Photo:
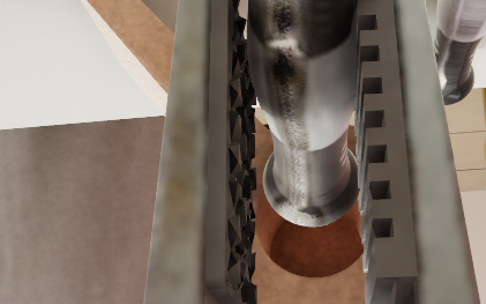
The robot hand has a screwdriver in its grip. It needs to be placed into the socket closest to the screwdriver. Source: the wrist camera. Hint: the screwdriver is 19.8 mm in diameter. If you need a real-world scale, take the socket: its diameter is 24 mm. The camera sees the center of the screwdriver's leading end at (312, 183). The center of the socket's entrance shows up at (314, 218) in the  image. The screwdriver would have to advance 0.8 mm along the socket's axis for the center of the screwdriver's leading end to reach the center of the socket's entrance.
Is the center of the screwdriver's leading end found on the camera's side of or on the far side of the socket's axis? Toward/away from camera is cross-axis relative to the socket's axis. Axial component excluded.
Far side
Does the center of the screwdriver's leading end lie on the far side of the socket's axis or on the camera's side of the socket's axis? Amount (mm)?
7.1 mm to the far side
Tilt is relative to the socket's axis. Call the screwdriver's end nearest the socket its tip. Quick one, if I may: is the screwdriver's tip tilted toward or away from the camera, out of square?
Toward
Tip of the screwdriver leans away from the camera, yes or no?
No
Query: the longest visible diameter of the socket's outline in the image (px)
119
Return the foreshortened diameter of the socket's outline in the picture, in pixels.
115
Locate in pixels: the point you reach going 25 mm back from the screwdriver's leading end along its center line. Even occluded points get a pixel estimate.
(309, 131)
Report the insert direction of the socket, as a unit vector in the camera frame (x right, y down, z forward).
[0.02, 0.30, 0.95]
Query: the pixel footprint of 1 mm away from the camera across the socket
4.8
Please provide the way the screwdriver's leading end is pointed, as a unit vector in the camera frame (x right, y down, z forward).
[0.02, 0.36, 0.93]
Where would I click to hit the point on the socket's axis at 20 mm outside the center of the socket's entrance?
(312, 190)
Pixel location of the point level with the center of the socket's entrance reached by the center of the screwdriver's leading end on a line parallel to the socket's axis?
(312, 184)
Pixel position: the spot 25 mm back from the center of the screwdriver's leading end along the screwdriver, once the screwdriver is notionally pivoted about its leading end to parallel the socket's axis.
(309, 140)
